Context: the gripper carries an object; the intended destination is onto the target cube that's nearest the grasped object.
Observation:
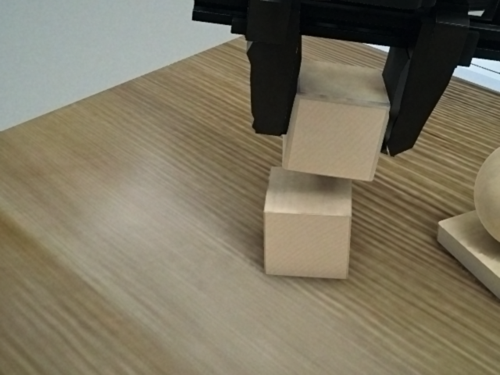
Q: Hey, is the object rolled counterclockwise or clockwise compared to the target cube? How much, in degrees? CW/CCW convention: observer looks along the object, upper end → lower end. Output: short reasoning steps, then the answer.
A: Across its lower end, its midline runs from (281, 147) to (369, 159)
Matched to the target cube, that would run from (281, 146) to (369, 160)
So it's rolled about 2° counterclockwise
Final answer: counterclockwise, 2°
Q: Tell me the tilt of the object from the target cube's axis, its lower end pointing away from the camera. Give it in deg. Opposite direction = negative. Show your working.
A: If it were straight, the object would be seen about 58° from end-on
It's seen about 60° from end-on
Its upper end leans 60 - 58 = 2° away from the camera, so its lower end points toward the camera
Final answer: -2
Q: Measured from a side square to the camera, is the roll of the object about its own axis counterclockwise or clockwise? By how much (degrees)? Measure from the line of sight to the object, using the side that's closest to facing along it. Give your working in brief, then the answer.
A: Across its lower end, its midline runs from (281, 147) to (369, 159)
Square to the camera, that would run from (282, 144) to (369, 162)
So it's rolled about 7° counterclockwise
Final answer: counterclockwise, 7°
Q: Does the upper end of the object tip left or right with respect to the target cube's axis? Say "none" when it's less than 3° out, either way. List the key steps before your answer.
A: Lower end at (325, 153)
20 mm back along its center line: (336, 103)
If it were straight, that would be at (327, 103)
The difference has a component of 8.3 px right
At about 2.97 px/mm, that's 8.3 / 2.97 = 2.8 mm
Its upper end leans asin(2.8 / 20) = 8° that way, so its lower end points left
Final answer: right
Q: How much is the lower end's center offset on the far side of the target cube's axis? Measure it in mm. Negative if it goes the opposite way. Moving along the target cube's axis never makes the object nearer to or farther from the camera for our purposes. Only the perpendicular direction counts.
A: +6.1
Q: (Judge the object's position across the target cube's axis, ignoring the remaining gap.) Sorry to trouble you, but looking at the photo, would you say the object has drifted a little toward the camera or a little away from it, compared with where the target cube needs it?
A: away
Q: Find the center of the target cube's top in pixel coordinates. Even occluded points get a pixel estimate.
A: (309, 189)
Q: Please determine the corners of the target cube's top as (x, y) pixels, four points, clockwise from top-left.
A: (270, 165), (351, 168), (352, 215), (262, 211)
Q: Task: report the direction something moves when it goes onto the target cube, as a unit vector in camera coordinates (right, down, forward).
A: [0.03, 0.82, 0.57]
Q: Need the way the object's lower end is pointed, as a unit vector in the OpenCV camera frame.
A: [-0.12, 0.83, 0.55]
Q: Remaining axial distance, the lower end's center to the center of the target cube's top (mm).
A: 11.5 mm
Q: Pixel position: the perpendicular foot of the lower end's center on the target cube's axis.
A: (310, 162)
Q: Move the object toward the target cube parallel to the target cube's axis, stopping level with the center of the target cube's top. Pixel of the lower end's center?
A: (324, 180)
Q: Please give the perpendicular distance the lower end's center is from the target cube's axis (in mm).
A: 8.2 mm
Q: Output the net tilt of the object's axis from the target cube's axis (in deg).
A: 8°
